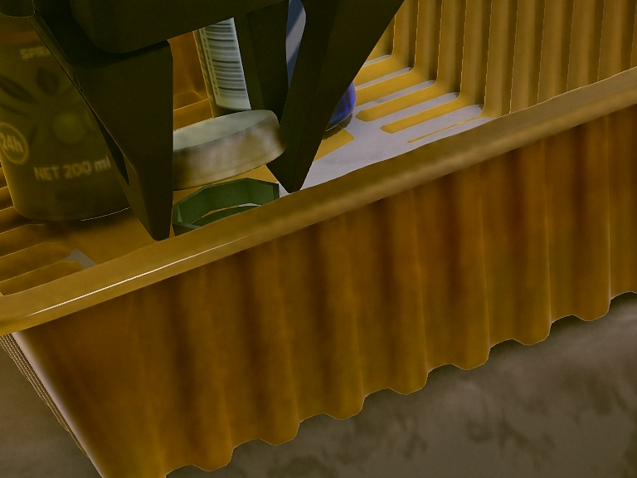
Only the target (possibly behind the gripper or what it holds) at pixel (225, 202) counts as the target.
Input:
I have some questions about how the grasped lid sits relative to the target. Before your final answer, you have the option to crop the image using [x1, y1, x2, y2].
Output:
[90, 40, 330, 280]
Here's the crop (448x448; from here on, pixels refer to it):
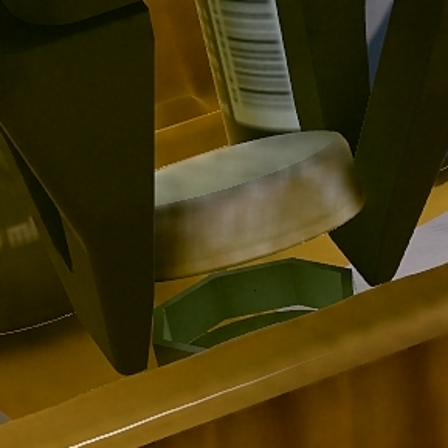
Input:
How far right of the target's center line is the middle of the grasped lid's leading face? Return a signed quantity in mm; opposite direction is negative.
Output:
0.4
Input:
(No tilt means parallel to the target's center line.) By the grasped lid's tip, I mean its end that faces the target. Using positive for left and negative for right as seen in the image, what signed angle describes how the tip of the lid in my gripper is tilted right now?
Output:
-3°
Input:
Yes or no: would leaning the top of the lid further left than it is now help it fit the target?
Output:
no
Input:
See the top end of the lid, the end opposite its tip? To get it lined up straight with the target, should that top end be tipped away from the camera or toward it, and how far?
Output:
Toward the camera, 11 degrees.
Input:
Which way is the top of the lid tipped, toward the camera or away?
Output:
away
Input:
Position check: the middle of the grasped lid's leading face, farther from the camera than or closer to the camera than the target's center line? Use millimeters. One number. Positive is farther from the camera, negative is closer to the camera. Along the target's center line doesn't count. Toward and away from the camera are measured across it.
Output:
-2.2
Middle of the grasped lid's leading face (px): (240, 240)
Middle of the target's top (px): (252, 304)
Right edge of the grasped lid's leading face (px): (368, 201)
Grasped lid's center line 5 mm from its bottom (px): (229, 201)
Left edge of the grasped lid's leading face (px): (112, 278)
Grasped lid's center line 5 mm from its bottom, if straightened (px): (231, 203)
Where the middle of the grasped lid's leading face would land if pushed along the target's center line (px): (257, 310)
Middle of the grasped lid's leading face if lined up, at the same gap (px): (235, 234)
